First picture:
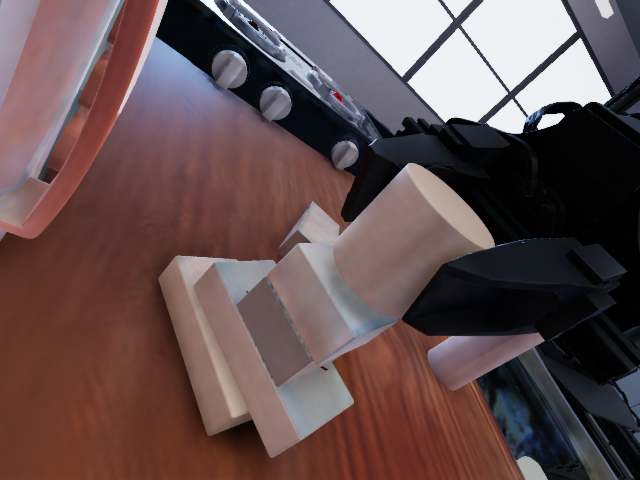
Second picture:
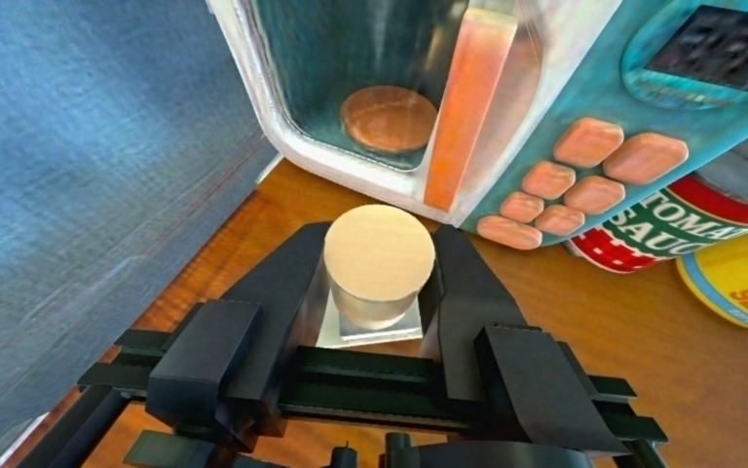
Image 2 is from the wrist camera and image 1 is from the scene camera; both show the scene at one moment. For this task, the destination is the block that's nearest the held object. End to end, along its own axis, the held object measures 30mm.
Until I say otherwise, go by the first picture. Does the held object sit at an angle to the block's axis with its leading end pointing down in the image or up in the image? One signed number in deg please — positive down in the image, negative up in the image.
+3
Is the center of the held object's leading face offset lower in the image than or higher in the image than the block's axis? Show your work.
Leading end at [373, 274], block at [352, 283]
Gap along the axis ≈ 7.3 mm
Pushed straight on, it lands at [355, 288]
Its miss has a component of 6.5 px down in the image
Scale that way ≈ 3.38 px/mm
Offset = 6.5 / 3.38 = 1.9 mm
Final answer: Lower
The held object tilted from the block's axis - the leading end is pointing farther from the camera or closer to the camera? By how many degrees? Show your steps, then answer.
Leading end at [373, 274]
20 mm back along its center line: [423, 229]
If it were straight, that would be at [426, 230]
The difference has a component of 1.4 px closer to the camera
At about 0.83 px/mm, that's 1.4 / 0.83 = 1.7 mm
Its tail end leans asin(1.7 / 20) = 5° that way, so its leading end points farther from the camera
Final answer: Farther, 5 degrees
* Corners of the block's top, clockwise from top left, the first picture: [297, 241], [349, 243], [401, 319], [356, 337]
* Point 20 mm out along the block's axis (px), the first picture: [402, 241]
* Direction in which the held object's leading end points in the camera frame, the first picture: [-0.59, 0.64, 0.49]
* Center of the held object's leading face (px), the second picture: [372, 287]
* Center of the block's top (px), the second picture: [376, 292]
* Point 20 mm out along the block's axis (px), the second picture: [380, 276]
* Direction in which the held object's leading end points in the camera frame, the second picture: [-0.07, 0.56, 0.83]
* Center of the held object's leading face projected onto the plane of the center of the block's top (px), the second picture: [371, 292]
